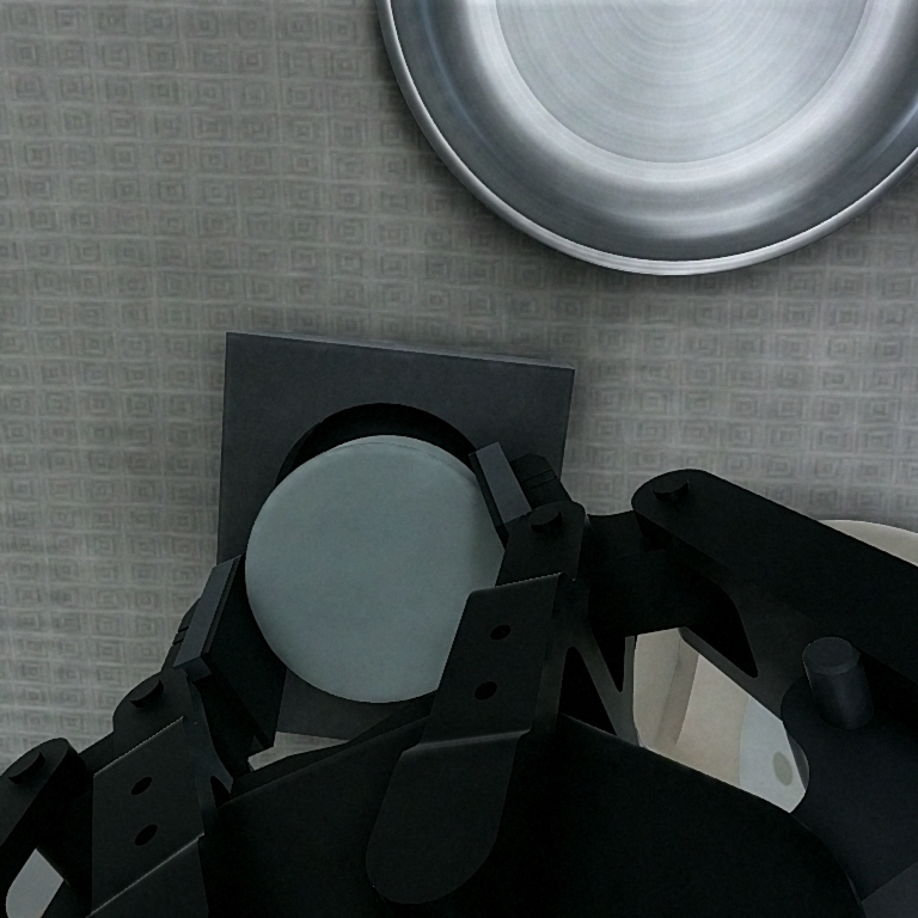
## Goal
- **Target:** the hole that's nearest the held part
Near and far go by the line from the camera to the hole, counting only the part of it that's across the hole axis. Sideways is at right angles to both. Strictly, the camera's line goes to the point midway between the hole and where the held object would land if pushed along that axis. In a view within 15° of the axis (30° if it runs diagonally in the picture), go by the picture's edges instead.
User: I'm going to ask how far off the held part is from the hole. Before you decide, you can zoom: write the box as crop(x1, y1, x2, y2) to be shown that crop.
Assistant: crop(140, 300, 600, 760)
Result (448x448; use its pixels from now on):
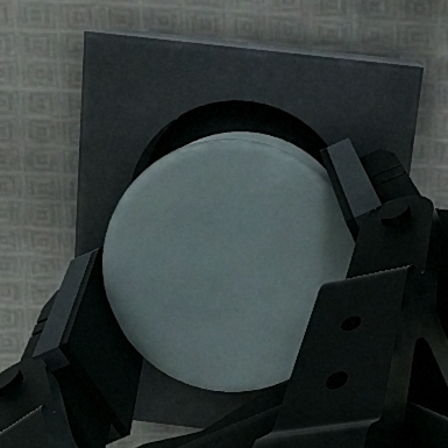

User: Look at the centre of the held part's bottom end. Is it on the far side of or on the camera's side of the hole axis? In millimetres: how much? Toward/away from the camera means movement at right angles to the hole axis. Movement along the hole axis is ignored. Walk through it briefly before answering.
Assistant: Leading end at (241,244), hole at (238,211)
Gap along the axis ≈ 9.0 mm
Pushed straight in, it lands at (247,232)
Its miss has a component of 15.1 px away from the camera
Scale that way ≈ 4.0 px/mm
Offset = 15.1 / 4.0 = 3.8 mm
Answer: Far side, 3.8 mm

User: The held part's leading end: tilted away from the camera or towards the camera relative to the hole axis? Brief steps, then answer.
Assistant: Leading end at (241,244)
20 mm back along its center line: (231,265)
If it were straight, that would be at (227,274)
The difference has a component of 9.6 px towards the camera
At about 4.7 px/mm, that's 9.6 / 4.7 = 2.0 mm
Its rear end leans asin(2.0 / 20) = 6° that way, so its leading end points away from the camera
Answer: Away

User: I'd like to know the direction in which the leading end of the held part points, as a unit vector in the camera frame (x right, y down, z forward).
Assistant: [0.01, -0.10, 1.00]

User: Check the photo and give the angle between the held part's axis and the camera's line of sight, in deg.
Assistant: 14°

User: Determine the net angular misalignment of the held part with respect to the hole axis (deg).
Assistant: 6°
